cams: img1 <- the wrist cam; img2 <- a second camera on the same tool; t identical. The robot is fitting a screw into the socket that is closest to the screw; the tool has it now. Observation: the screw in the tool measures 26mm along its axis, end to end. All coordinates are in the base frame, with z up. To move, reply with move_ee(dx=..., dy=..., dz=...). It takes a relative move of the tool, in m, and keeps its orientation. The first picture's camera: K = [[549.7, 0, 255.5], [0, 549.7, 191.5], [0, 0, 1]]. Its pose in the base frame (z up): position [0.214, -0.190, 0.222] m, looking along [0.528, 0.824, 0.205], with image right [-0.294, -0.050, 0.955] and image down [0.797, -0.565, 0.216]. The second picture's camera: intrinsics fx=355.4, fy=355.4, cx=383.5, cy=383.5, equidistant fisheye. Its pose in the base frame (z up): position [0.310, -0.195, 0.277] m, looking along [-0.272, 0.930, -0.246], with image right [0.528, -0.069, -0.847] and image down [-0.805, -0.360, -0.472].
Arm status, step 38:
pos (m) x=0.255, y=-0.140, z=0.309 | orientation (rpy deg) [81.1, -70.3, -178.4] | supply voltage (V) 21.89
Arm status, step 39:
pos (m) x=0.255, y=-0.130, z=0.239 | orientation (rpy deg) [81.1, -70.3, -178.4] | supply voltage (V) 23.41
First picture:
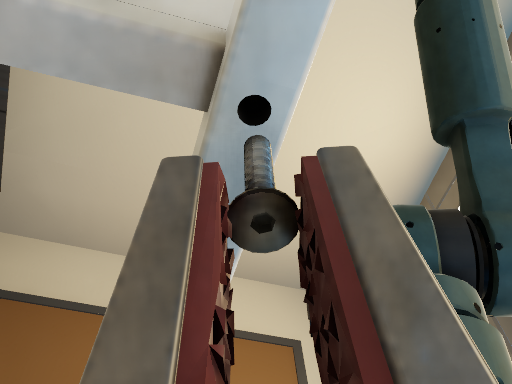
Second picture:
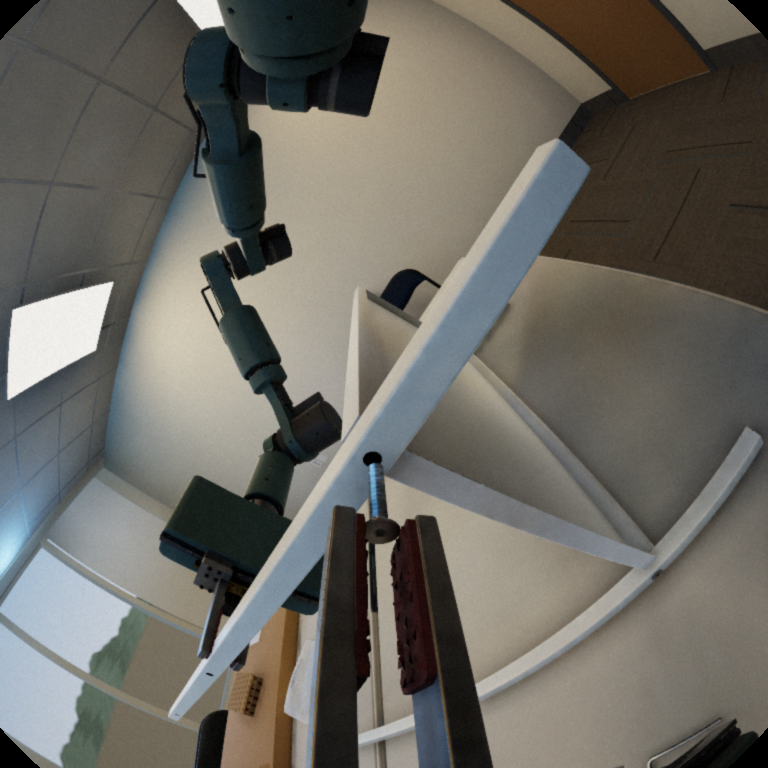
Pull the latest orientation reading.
[81.1, -70.3, -178.4]
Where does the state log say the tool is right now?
x=0.255, y=-0.130, z=0.239
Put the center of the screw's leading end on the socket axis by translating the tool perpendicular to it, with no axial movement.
move_ee(dx=-0.003, dy=0.000, dz=-0.001)
